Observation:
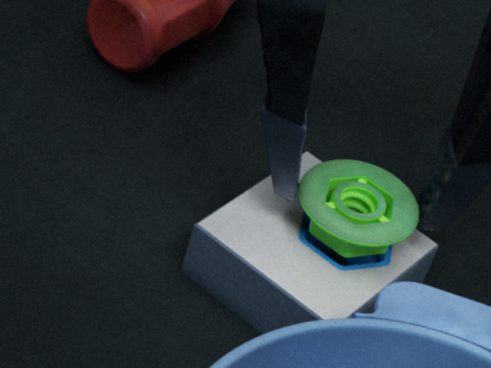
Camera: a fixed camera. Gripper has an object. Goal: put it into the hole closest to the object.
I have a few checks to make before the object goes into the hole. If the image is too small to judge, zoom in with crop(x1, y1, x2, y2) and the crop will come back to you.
crop(280, 160, 420, 300)
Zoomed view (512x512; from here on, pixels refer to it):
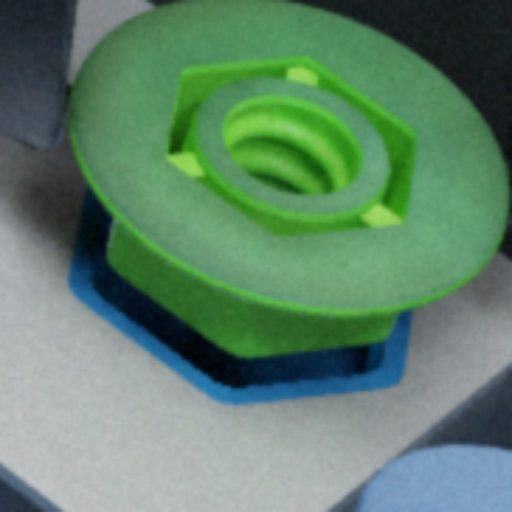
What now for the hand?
It's lined up and straight, so push it straight in.
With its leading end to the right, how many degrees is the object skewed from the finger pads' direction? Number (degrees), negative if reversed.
0
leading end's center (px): [255, 250]
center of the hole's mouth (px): [245, 272]
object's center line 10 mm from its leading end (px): [286, 162]
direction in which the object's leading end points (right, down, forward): [-0.21, 0.73, 0.65]
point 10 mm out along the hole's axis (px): [278, 185]
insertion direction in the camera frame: [-0.23, 0.73, 0.65]
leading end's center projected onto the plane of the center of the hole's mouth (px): [246, 274]
